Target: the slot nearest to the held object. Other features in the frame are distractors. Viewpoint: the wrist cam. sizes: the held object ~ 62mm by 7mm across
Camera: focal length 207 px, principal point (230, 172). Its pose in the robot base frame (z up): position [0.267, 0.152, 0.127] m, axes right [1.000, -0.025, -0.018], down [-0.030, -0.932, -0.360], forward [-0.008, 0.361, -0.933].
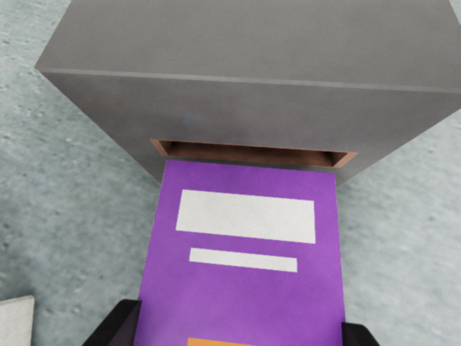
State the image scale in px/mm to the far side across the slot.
1.2
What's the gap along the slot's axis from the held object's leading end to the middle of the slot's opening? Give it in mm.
5.6 mm
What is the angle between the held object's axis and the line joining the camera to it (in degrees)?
70
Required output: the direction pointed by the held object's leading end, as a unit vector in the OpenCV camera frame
[0.09, -0.94, 0.32]
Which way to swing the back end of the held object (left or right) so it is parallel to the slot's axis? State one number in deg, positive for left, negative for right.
-1
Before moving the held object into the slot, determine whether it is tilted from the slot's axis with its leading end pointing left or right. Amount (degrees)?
1 deg right
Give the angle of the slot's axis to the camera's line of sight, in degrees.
64
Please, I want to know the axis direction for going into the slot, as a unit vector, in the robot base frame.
[0.11, 0.99, 0.00]
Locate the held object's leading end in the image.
(248, 169)
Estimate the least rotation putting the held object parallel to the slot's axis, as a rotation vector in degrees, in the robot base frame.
[-2, 0, 0]
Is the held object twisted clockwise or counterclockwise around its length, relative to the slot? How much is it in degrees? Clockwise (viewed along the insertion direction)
0 deg
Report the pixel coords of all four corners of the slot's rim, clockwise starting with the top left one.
(158, 140), (348, 152), (332, 166), (168, 155)
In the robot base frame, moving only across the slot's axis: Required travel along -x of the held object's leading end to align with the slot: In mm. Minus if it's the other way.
-0.1
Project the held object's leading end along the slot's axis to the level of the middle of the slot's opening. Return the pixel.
(249, 156)
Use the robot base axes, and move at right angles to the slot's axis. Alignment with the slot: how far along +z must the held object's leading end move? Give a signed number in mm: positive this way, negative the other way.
1.7
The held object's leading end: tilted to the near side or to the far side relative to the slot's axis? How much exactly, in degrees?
2 deg to the near side
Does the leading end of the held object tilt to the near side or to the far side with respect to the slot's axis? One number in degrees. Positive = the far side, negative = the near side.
-2
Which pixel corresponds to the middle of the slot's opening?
(249, 154)
